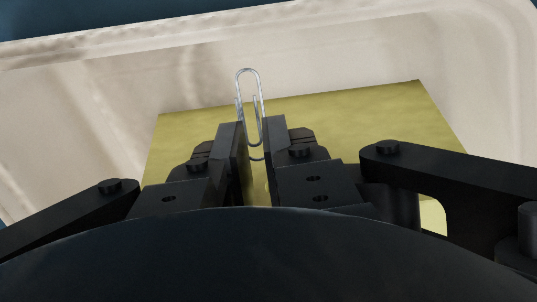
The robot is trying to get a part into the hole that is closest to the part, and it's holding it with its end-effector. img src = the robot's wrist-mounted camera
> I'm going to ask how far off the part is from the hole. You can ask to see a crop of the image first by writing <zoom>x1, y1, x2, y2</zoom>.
<zoom>160, 60, 370, 270</zoom>
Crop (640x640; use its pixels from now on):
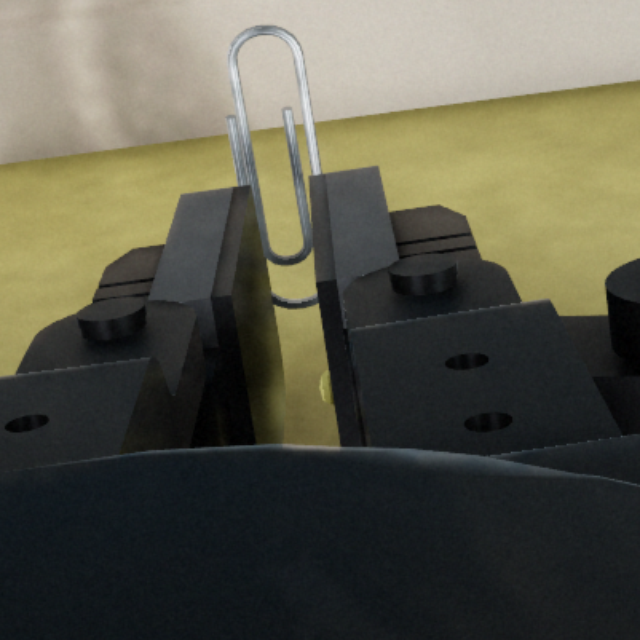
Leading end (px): x=301, y=308
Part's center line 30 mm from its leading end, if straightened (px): x=257, y=24
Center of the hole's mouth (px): x=385, y=379
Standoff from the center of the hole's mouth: 12 mm
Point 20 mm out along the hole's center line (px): x=362, y=208

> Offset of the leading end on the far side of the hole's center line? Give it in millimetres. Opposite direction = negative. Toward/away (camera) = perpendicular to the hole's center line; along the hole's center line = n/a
-3

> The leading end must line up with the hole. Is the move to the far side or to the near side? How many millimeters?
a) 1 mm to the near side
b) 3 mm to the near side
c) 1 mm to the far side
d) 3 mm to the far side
d
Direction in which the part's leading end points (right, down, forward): [0.13, 0.85, 0.52]

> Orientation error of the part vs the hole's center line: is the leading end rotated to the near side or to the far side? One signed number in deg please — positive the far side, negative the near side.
+1
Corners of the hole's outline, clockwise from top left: x=318, y=371, x=447, y=354, x=453, y=388, x=321, y=406
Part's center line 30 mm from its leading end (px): x=255, y=25
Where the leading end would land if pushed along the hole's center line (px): x=316, y=404

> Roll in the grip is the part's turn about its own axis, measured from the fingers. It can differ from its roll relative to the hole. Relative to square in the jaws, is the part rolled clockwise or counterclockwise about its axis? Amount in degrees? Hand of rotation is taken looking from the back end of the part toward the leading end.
0°
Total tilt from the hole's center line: 1°
